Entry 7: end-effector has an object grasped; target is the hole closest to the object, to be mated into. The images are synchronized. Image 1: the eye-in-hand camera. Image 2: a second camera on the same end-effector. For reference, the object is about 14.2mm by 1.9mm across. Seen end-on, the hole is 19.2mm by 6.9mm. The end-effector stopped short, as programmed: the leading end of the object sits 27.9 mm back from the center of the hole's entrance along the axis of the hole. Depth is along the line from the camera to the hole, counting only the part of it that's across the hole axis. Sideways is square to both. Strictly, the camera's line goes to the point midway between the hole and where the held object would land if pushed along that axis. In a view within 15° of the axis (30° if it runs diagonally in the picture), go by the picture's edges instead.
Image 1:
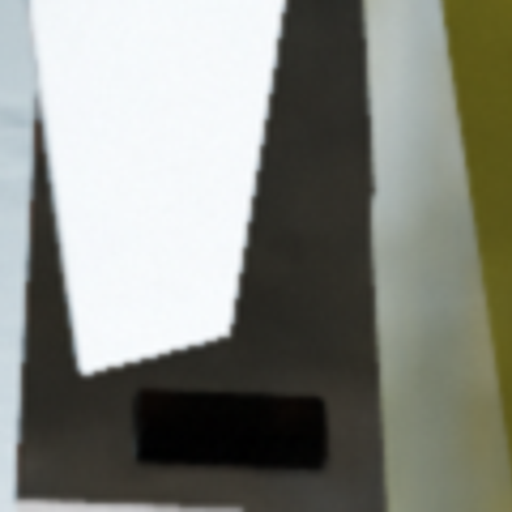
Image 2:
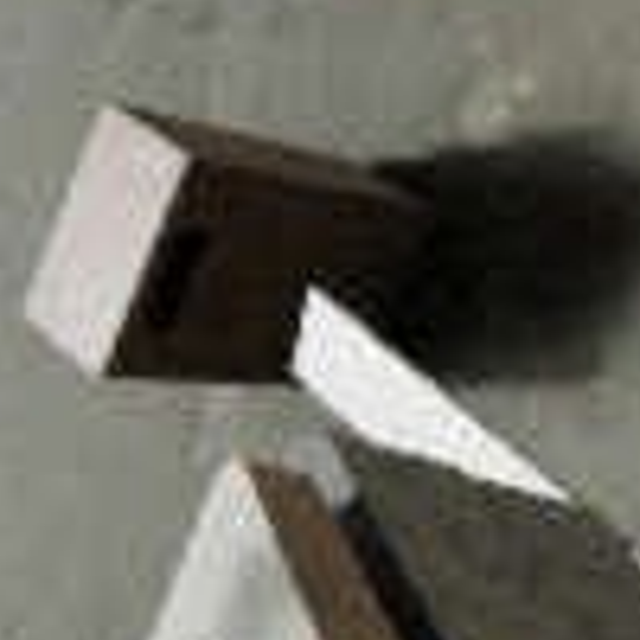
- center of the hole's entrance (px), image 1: (229, 429)
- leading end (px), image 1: (153, 344)
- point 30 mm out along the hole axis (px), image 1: (228, 343)
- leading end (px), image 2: (306, 330)
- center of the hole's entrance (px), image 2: (172, 285)
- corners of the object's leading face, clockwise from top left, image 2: (310, 288), (320, 286), (302, 371), (292, 373)
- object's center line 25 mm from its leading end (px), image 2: (412, 420)
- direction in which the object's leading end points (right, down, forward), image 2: [-0.70, -0.48, 0.53]
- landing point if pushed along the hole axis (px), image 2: (190, 246)
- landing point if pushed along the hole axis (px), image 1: (159, 423)
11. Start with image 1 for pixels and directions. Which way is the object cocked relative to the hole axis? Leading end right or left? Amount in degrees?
left, 1°
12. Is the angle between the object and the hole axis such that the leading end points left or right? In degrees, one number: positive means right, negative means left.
-1
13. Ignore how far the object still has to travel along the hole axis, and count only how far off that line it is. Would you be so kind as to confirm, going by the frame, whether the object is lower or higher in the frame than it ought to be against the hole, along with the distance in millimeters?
Higher, 1 mm
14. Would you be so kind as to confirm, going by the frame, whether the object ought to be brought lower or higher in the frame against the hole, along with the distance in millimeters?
Lower, 1 mm
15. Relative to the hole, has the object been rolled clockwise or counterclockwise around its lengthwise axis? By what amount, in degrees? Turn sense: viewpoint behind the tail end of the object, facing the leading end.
counterclockwise, 17°
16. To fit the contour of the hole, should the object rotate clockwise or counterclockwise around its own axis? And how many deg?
clockwise, 17°
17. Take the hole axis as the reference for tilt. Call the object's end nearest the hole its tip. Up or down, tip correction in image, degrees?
Down 7°
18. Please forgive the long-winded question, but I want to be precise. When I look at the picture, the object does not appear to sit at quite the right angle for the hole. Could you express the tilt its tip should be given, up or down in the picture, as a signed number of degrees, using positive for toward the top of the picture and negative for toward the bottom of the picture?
-7°
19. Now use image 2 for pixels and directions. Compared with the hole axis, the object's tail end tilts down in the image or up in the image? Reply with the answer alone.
down
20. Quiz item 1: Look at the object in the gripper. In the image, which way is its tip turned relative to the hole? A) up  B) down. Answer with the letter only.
A
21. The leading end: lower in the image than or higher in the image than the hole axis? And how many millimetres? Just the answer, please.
higher, 7 mm
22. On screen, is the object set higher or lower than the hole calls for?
higher
